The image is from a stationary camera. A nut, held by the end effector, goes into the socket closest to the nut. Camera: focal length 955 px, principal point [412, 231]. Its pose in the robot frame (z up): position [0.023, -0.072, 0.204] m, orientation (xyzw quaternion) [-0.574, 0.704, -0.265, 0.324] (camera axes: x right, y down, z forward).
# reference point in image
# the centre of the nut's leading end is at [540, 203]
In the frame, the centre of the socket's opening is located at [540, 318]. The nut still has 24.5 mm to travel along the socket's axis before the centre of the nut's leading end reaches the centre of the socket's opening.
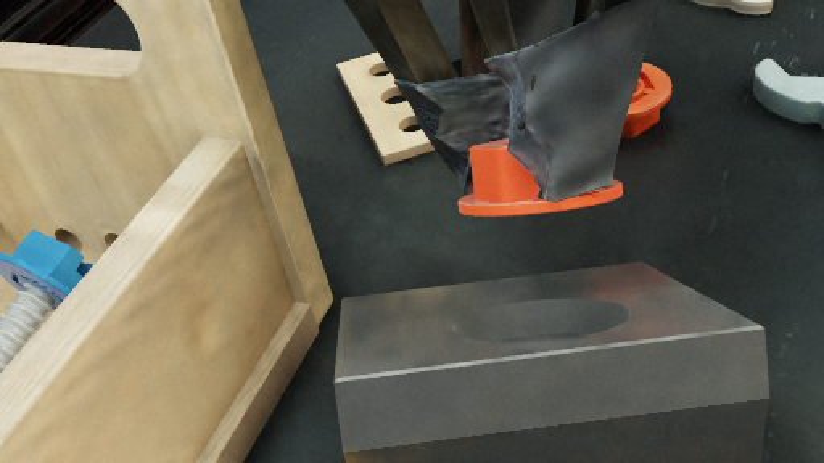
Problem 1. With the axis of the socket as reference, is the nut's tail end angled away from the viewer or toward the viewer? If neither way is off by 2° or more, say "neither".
neither
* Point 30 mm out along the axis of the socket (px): [527, 179]
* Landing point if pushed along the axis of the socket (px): [551, 316]

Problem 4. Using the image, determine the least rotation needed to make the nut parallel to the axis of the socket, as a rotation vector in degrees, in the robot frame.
[1, 1, 0]

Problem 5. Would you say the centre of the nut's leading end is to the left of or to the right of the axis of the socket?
Right

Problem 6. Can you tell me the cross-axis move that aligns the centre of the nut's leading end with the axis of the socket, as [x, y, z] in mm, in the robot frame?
[-0.5, 2.3, 0.6]

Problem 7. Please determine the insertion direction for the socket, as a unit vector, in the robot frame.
[-0.54, 0.09, -0.84]
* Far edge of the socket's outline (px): [539, 299]
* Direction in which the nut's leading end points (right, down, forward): [0.13, 0.98, 0.14]
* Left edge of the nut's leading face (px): [459, 212]
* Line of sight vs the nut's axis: 82.5°
